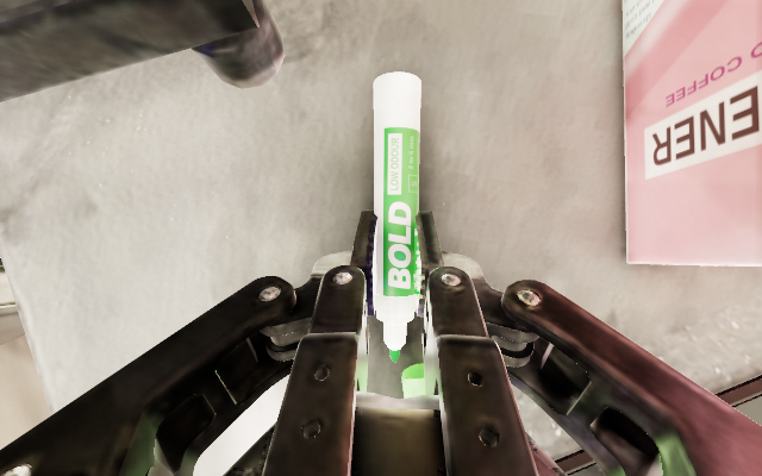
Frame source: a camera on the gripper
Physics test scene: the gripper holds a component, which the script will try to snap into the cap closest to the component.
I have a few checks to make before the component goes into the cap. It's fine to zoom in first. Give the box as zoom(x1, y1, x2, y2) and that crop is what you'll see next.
zoom(320, 260, 470, 410)
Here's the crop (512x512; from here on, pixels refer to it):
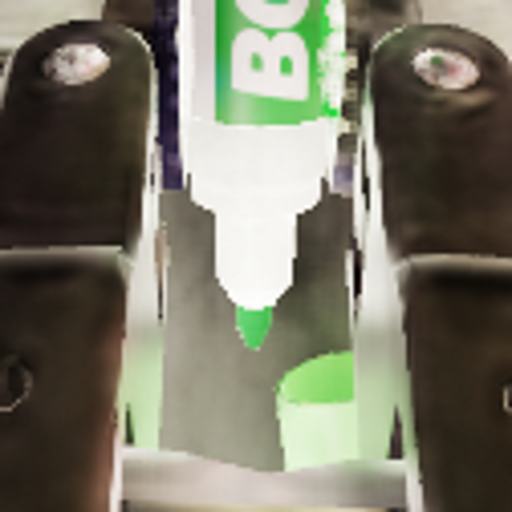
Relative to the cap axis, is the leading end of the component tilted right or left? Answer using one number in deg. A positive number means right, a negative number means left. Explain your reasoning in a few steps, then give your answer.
Leading end at (254, 345)
30 mm back along its center line: (256, 107)
If it were straight, that would be at (202, 106)
The difference has a component of 52.4 px right
At about 8.16 px/mm, that's 52.4 / 8.16 = 6.4 mm
Its rear end leans asin(6.4 / 30) = 12° that way, so its leading end points left
Answer: -12
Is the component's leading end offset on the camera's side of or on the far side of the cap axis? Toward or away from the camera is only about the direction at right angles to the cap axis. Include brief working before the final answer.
Leading end at (254, 345), cap at (338, 376)
Gap along the axis ≈ 4.2 mm
Pushed straight in, it lands at (261, 380)
Its miss has a component of 12.5 px away from the camera
Scale that way ≈ 3.28 px/mm
Offset = 12.5 / 3.28 = 3.8 mm
Answer: far side
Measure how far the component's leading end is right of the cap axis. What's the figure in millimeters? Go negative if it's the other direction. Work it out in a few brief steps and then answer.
Leading end at (254, 345), cap at (338, 376)
Gap along the axis ≈ 4.2 mm
Pushed straight in, it lands at (261, 380)
Its miss has a component of 75.7 px left
Scale that way ≈ 8.3 px/mm
Offset = 75.7 / 8.3 = 9.1 mm
Answer: -9.1
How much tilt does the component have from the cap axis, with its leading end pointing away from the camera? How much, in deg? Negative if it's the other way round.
9
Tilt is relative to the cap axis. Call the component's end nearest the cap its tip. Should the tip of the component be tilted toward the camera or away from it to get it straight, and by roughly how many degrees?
Toward the camera, 9°
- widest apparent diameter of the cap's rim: 116 px
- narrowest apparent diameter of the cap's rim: 46 px
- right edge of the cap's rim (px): (395, 364)
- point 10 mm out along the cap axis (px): (319, 292)
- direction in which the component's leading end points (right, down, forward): [0.00, 1.00, 0.08]
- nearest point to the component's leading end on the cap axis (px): (330, 341)
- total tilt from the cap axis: 15 degrees
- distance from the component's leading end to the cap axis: 9.9 mm
